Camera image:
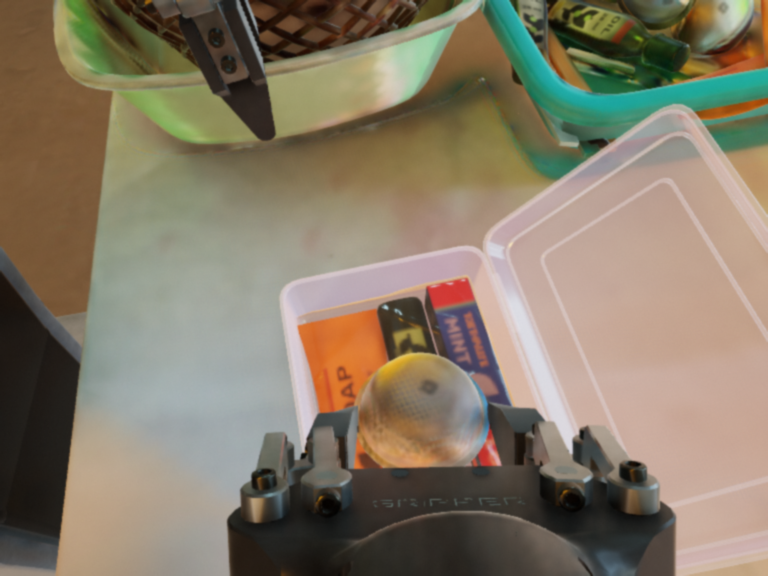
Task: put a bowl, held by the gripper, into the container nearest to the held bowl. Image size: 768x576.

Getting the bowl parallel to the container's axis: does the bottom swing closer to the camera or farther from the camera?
farther
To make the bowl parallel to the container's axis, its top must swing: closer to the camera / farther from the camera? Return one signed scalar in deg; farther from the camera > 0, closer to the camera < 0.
-13.2
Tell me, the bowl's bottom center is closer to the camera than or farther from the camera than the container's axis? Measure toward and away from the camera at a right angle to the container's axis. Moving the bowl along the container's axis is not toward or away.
closer
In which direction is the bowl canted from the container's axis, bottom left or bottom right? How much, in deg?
right, 2.5 deg
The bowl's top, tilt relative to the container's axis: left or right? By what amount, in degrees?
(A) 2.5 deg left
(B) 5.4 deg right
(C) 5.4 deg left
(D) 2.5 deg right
A
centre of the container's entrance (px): (420, 410)
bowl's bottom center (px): (420, 413)
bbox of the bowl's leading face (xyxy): [353, 357, 489, 479]
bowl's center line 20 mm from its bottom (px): (422, 387)
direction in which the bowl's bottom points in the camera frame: [0.02, 0.68, 0.74]
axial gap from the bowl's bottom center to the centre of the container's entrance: 11.0 mm
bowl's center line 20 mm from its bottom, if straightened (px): (422, 398)
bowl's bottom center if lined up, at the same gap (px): (421, 402)
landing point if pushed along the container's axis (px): (419, 420)
